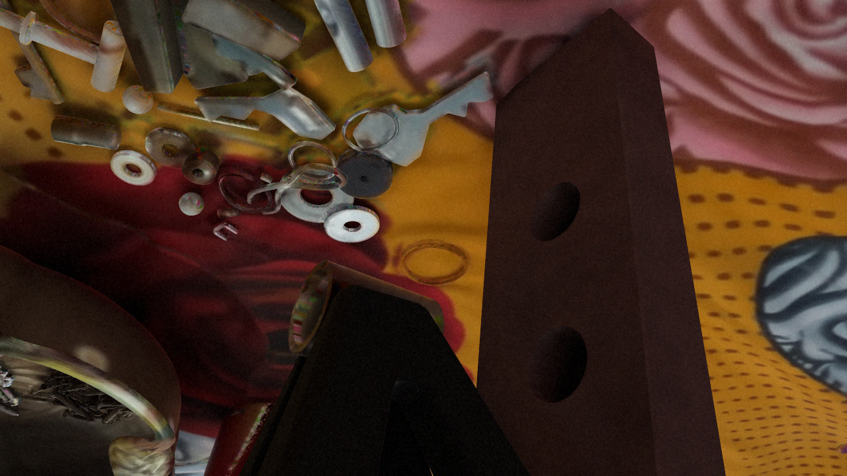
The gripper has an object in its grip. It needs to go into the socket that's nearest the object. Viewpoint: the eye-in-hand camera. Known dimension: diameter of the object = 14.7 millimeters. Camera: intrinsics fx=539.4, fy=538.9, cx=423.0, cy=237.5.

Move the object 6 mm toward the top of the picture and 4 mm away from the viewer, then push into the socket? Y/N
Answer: No. Swing the object's back end 3° toward the top of the picture, pivoting on its leading end. Then make that move, and slide it straight in.
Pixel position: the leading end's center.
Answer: (418, 340)
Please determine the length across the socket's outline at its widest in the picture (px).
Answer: 79
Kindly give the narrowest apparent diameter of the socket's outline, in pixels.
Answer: 57
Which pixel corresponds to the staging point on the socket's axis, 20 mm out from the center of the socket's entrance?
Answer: (481, 331)
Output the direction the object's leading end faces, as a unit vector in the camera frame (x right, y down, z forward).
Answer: [0.82, 0.35, 0.45]
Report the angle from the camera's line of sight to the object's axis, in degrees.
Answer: 60
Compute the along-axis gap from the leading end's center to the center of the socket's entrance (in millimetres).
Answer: 34
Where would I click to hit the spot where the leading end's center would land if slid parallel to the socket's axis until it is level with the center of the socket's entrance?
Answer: (557, 395)
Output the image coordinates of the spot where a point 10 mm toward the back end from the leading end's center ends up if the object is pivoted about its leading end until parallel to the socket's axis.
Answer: (367, 320)
